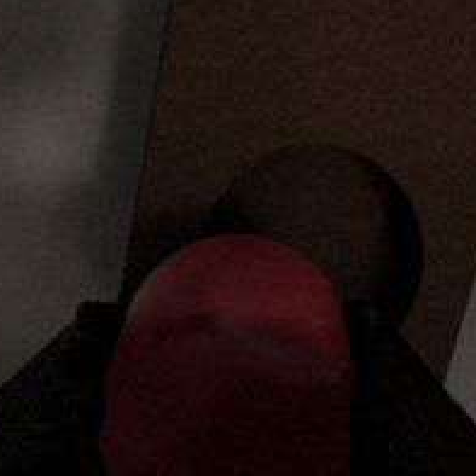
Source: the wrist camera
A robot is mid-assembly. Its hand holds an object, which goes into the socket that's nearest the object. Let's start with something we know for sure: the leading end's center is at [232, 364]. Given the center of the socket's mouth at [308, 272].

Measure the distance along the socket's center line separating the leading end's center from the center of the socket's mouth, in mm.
10.0 mm
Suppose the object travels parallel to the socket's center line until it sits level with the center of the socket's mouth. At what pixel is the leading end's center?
[235, 313]
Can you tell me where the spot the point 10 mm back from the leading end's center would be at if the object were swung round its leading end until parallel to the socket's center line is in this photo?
[228, 427]
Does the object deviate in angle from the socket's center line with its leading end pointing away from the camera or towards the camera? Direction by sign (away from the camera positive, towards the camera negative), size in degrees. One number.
1
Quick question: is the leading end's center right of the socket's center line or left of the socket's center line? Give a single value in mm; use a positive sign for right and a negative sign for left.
-9.7
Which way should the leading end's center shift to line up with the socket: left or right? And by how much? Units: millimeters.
right, 9.7 mm
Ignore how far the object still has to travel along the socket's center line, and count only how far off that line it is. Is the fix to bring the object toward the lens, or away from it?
Toward the lens, 5.9 mm.
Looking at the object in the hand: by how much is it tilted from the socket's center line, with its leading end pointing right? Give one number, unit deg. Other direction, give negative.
1
